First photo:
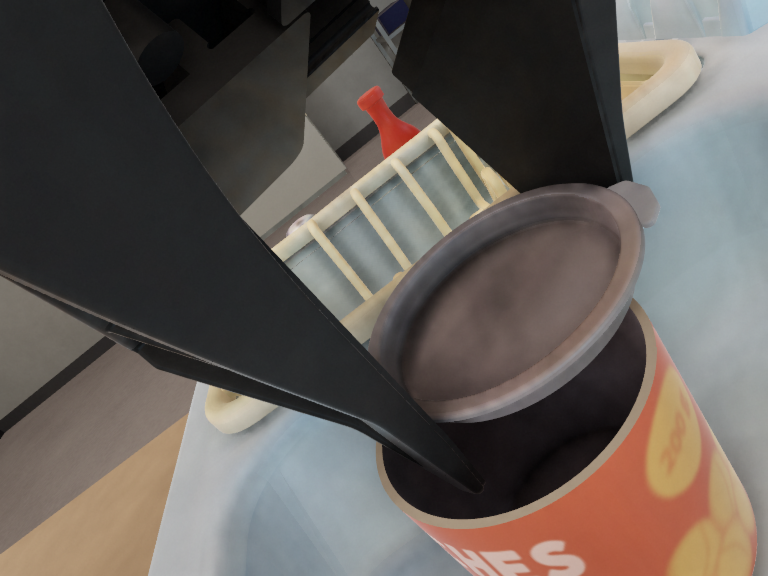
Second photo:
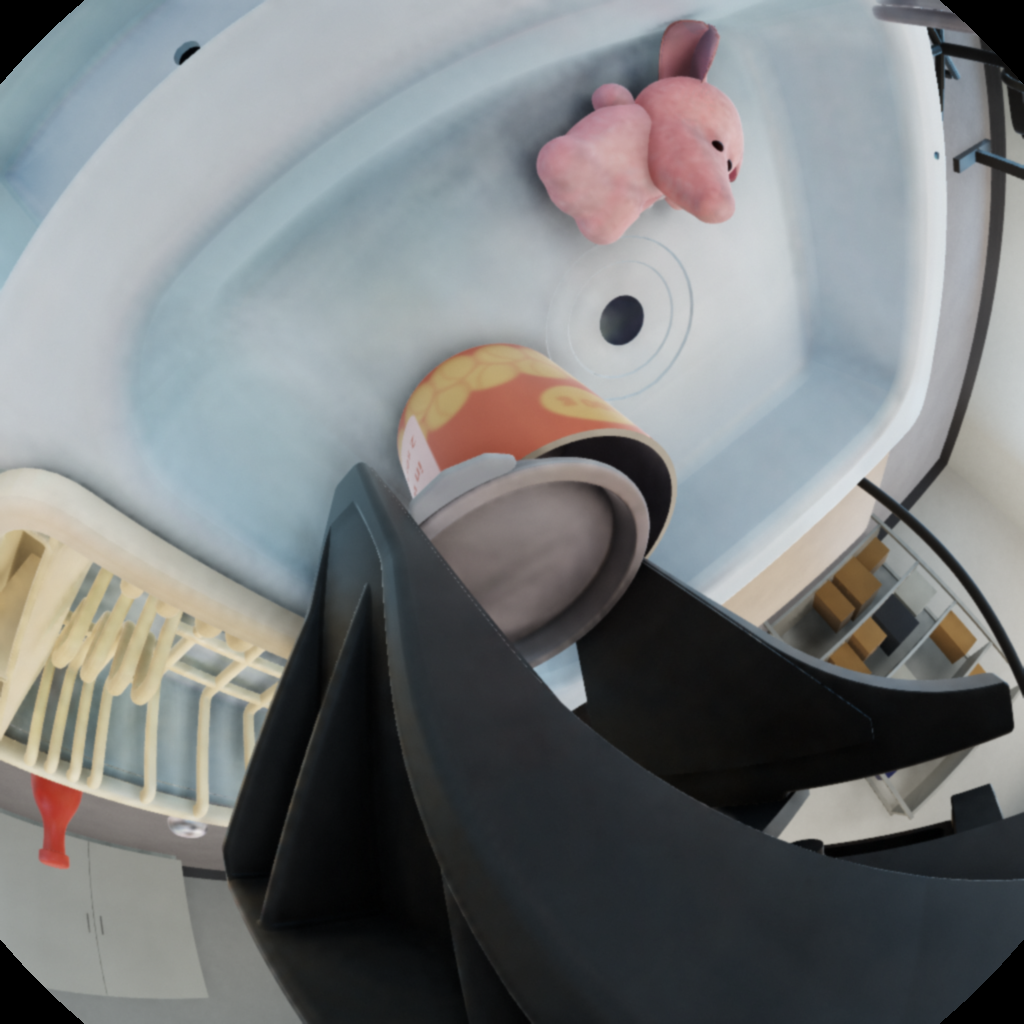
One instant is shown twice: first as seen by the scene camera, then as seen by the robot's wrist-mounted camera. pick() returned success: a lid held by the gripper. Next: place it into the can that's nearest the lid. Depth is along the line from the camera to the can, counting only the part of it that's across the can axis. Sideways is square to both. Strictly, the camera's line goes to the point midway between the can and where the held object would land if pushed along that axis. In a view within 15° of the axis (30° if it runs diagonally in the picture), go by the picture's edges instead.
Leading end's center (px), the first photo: (505,312)
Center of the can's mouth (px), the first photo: (499,385)
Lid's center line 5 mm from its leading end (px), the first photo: (494,297)
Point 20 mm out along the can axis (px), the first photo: (445,318)
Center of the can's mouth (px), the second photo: (570,544)
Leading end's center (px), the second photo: (502,572)
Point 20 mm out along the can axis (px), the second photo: (613,606)
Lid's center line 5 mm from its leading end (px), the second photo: (512,588)
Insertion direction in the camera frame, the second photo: [-0.38, -0.61, 0.69]
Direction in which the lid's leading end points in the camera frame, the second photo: [-0.43, -0.60, 0.67]
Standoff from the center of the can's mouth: 3.5 mm
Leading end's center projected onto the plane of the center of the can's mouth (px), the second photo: (497,561)
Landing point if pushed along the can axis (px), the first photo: (513,323)

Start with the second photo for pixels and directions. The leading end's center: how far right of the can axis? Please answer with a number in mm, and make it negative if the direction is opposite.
-16.4

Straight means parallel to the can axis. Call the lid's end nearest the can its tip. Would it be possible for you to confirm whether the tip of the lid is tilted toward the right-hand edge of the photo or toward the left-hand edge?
It is tilted toward the left-hand edge.

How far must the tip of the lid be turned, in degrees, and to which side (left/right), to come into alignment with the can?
3.2 degrees, right

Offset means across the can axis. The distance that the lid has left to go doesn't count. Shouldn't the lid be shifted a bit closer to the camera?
No

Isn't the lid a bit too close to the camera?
Yes

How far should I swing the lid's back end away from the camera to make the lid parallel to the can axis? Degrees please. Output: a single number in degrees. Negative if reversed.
-1.5

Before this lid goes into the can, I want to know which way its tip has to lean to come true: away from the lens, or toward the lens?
Away from the lens
